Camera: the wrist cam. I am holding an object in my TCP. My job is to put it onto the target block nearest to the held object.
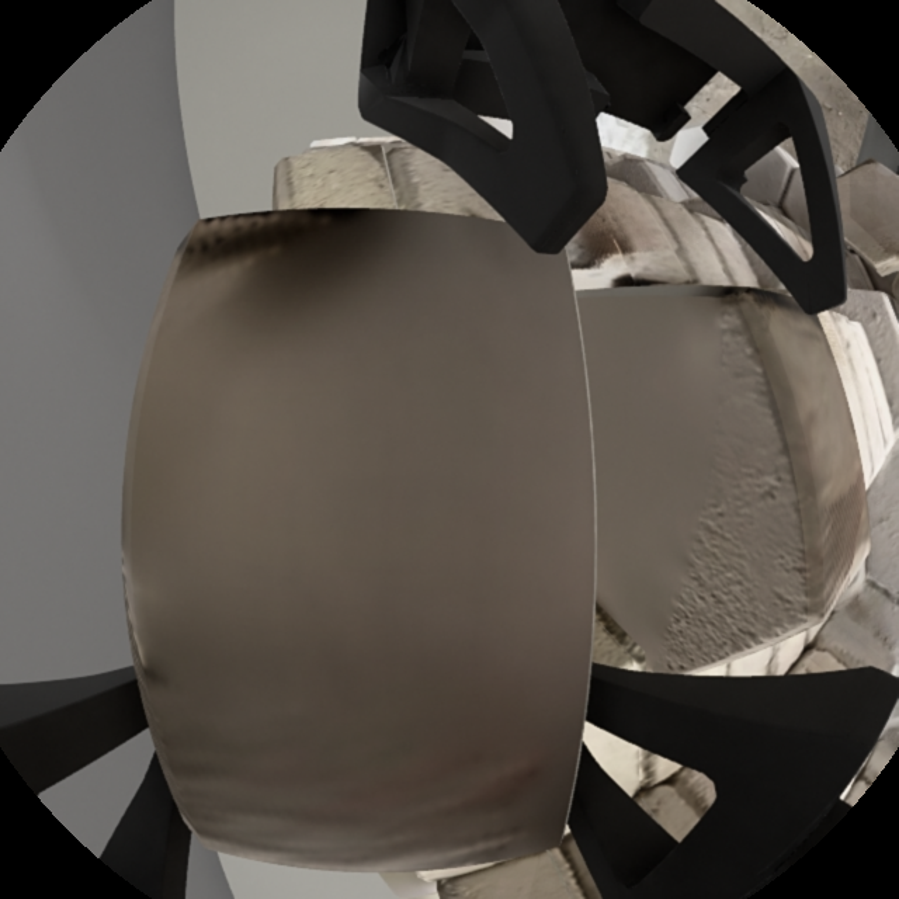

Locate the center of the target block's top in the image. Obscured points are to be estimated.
x=624, y=493
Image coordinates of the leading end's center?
x=463, y=534
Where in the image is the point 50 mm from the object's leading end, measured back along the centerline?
x=335, y=533
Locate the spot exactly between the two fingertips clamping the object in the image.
x=362, y=681
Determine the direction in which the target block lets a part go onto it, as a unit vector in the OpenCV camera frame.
[0.96, -0.20, 0.22]
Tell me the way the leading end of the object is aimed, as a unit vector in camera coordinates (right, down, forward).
[0.99, 0.03, 0.17]
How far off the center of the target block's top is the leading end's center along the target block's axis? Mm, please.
86.3 mm
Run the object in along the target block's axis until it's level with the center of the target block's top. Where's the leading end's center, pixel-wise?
x=633, y=484
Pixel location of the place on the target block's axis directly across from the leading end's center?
x=461, y=542
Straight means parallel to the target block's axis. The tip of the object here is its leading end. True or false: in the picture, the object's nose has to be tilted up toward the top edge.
True
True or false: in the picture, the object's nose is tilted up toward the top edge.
False
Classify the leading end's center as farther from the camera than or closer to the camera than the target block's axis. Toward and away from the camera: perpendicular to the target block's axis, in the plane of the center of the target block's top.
closer
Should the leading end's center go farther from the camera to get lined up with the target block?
yes
